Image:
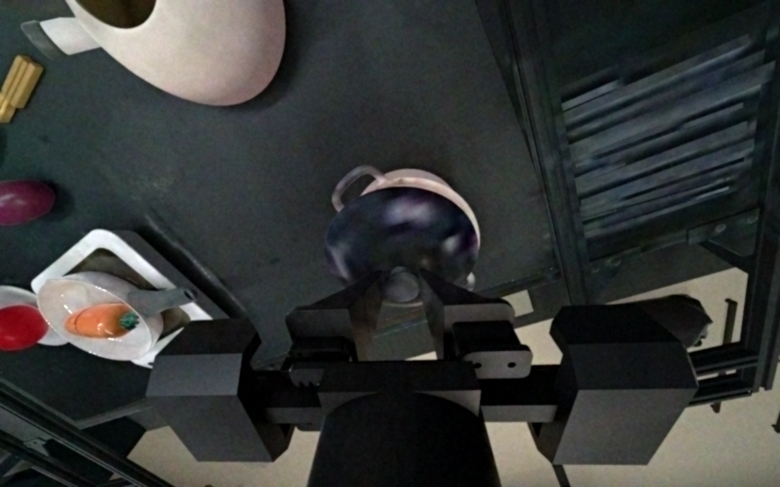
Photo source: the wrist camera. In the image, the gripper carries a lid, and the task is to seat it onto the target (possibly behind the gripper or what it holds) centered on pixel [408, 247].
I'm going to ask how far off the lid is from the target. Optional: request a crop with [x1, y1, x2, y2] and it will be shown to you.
[270, 110, 570, 410]
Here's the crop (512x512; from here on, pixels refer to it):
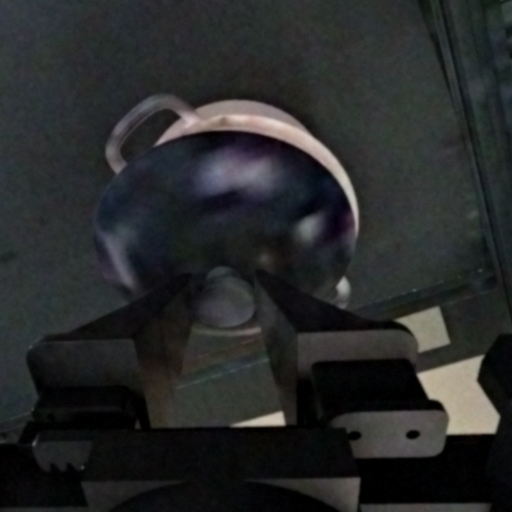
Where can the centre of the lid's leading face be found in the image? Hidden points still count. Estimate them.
(223, 248)
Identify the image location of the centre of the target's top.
(236, 234)
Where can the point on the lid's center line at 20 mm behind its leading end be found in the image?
(223, 279)
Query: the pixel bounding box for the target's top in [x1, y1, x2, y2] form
[118, 115, 358, 327]
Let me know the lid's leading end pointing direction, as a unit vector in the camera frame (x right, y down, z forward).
[0.02, -0.61, 0.80]
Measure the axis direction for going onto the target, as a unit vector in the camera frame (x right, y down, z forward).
[0.05, -0.46, 0.89]
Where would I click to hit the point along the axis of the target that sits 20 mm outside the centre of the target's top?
(236, 256)
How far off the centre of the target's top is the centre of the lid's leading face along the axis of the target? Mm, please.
12 mm
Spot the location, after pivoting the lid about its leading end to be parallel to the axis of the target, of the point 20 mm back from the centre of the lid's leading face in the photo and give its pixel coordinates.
(222, 272)
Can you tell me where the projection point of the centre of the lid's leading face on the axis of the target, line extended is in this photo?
(236, 246)
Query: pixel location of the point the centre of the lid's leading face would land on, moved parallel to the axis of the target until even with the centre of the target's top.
(223, 235)
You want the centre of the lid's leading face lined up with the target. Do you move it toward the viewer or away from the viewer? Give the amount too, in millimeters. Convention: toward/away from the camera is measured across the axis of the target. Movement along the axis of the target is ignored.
1 mm toward
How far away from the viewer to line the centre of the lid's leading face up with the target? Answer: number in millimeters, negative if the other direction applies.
-1
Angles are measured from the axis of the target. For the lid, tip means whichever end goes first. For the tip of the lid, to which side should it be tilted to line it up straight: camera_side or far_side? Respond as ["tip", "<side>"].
["tip", "far_side"]
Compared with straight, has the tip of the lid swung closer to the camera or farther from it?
closer
